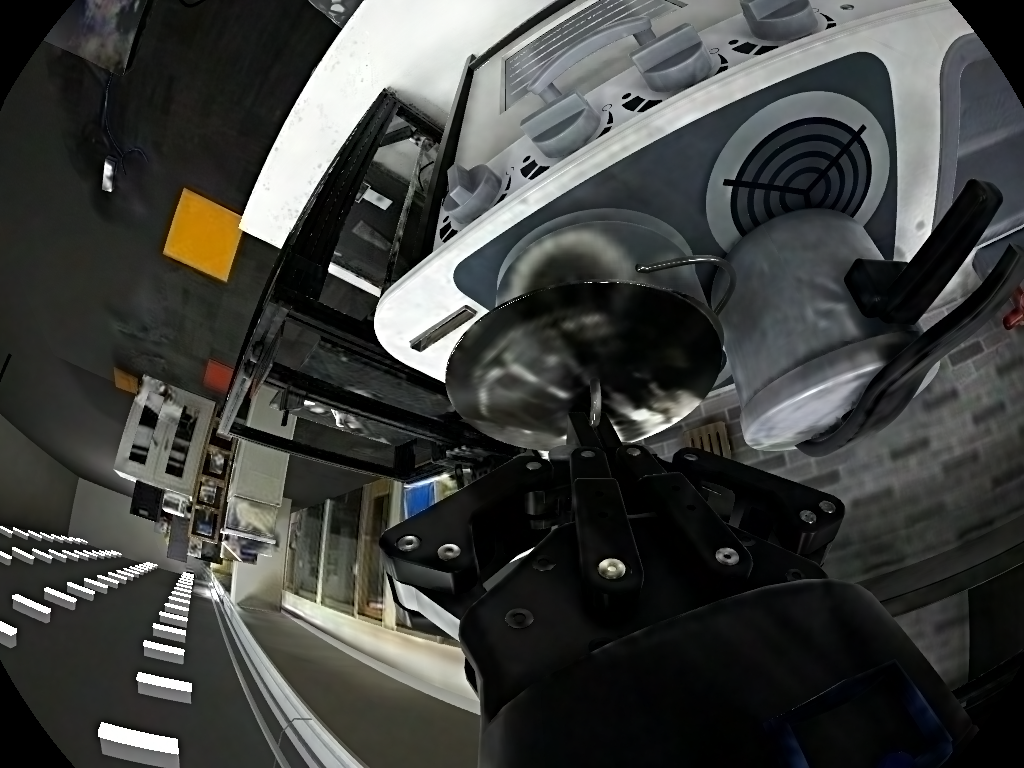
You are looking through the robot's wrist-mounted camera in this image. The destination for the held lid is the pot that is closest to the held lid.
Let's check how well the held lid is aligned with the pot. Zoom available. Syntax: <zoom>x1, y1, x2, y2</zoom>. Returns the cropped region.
<zoom>240, 40, 820, 620</zoom>
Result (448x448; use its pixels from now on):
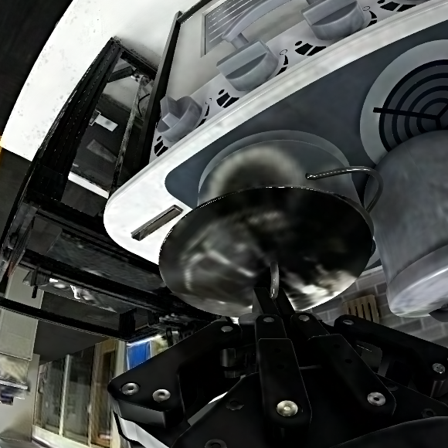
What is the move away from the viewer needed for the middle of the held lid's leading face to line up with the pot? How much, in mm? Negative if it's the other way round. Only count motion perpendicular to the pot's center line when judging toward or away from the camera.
23.5
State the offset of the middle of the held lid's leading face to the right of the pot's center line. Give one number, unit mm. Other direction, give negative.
-11.6
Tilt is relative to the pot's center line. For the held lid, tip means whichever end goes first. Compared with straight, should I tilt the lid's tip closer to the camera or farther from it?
Closer to the camera.
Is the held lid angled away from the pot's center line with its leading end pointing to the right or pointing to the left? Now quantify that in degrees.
Left, 1.2°
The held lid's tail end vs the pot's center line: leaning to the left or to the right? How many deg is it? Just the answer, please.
Right, 1.2°
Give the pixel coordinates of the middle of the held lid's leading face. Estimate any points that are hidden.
[267, 268]
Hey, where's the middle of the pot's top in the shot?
[284, 252]
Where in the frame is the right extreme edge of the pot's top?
[372, 241]
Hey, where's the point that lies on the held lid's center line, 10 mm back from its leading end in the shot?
[269, 283]
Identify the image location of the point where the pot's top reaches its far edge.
[287, 289]
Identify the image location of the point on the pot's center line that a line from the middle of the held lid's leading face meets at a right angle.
[289, 283]
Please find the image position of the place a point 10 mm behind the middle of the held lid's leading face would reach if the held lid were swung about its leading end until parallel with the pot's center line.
[269, 284]
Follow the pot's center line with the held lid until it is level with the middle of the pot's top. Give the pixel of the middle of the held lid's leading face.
[263, 235]
